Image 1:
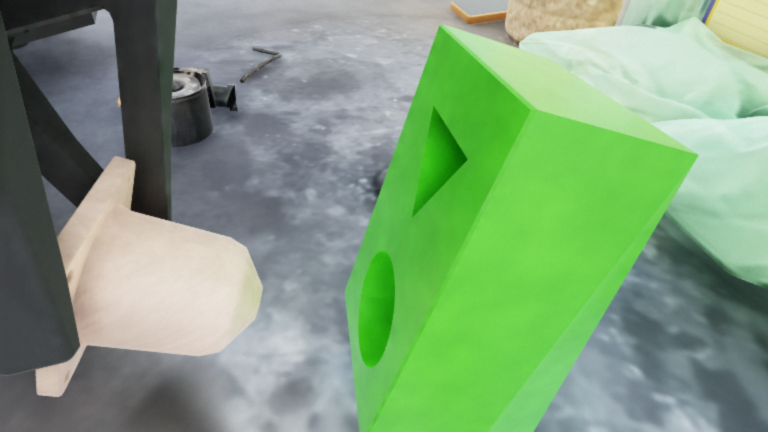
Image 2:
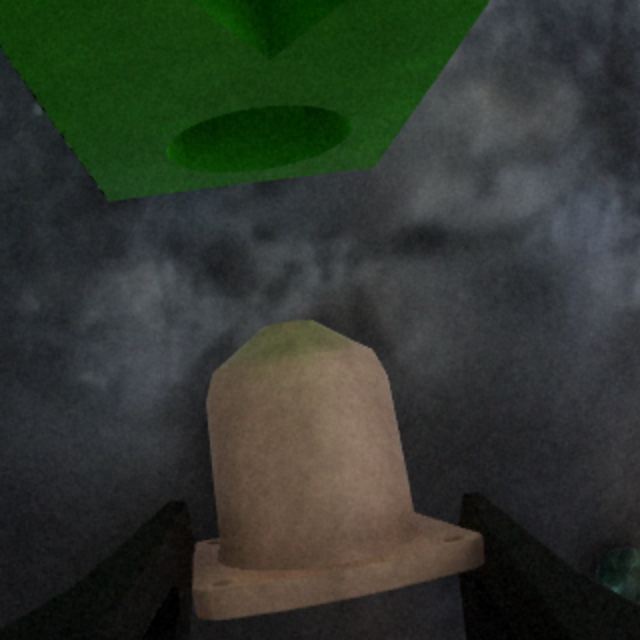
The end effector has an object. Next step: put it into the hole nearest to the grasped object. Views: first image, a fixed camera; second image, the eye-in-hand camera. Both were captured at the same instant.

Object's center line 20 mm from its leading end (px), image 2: [304, 442]

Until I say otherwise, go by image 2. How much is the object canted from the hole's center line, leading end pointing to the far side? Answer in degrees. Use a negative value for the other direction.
6

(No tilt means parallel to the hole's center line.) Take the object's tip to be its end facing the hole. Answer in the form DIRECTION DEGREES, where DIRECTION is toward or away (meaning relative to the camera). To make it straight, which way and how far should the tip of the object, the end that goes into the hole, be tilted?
toward 6
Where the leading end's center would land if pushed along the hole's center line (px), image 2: [261, 147]
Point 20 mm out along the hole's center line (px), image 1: [304, 299]

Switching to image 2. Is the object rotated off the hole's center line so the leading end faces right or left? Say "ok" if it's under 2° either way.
ok
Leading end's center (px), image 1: [257, 302]
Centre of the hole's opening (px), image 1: [374, 307]
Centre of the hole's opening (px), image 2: [259, 143]
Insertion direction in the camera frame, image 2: [-0.15, -0.97, 0.18]

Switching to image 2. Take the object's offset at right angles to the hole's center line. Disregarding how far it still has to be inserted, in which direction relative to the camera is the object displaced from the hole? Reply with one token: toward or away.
away
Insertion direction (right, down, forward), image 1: [0.94, 0.17, 0.29]
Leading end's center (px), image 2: [287, 325]
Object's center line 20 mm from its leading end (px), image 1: [178, 288]
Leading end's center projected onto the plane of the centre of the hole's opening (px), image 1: [372, 315]
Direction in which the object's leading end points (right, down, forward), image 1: [0.91, 0.25, 0.33]

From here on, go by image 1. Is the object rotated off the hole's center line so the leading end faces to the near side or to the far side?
Far side

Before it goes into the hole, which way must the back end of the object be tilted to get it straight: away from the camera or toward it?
The back end must be tilted 3° away from the camera.

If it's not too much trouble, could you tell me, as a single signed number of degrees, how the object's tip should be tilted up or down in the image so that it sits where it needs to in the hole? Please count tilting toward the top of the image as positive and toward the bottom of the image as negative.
+4°

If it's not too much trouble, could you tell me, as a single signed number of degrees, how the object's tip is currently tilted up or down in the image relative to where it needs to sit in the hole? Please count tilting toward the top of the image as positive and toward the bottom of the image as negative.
-4°
